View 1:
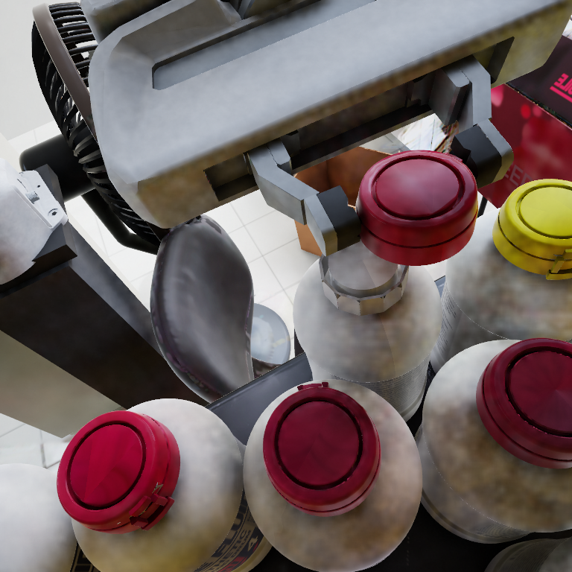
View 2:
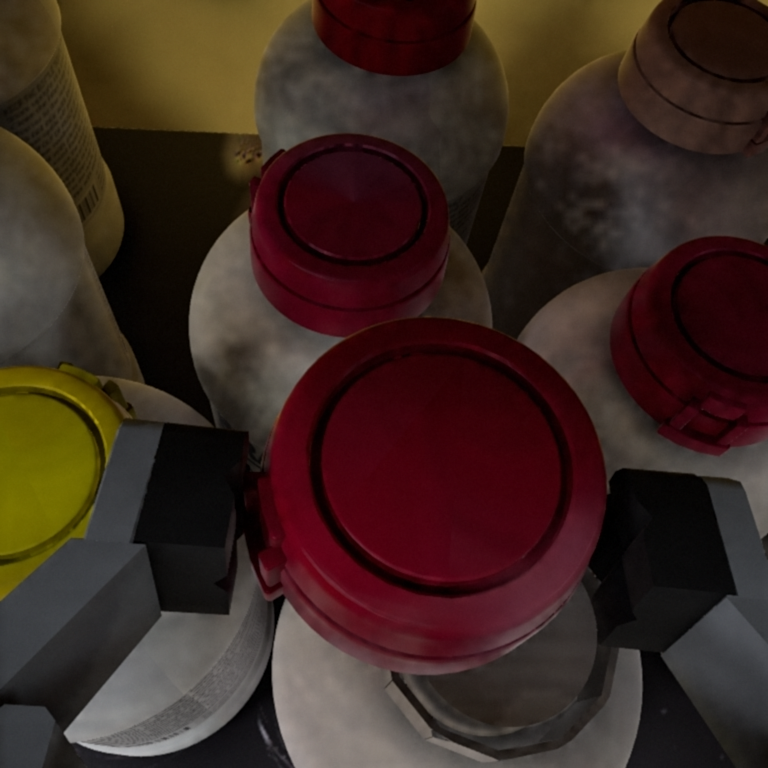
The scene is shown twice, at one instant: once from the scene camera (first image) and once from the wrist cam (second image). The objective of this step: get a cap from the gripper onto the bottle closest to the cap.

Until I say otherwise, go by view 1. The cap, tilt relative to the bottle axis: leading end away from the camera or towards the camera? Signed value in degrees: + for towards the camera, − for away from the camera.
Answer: 0
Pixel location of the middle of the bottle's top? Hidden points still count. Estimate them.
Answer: (362, 260)
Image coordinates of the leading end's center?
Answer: (415, 218)
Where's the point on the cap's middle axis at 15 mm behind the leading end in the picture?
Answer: (418, 190)
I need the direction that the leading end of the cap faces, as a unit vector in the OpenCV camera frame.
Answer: [0.19, 0.54, 0.82]
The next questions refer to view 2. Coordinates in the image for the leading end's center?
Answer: (413, 508)
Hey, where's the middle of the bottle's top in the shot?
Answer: (504, 623)
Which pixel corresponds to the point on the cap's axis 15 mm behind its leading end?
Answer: (430, 470)
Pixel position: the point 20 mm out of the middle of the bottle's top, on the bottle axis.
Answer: (536, 598)
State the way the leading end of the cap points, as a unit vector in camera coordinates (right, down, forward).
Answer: [-0.10, 0.44, 0.89]
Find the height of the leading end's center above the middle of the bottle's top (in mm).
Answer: 26.4 mm
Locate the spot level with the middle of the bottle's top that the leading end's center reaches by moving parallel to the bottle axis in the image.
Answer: (393, 556)
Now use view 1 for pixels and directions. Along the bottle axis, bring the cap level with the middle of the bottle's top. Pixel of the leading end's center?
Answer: (411, 259)
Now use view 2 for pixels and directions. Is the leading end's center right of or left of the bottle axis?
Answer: Left
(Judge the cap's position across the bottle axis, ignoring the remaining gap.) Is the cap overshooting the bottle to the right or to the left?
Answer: left
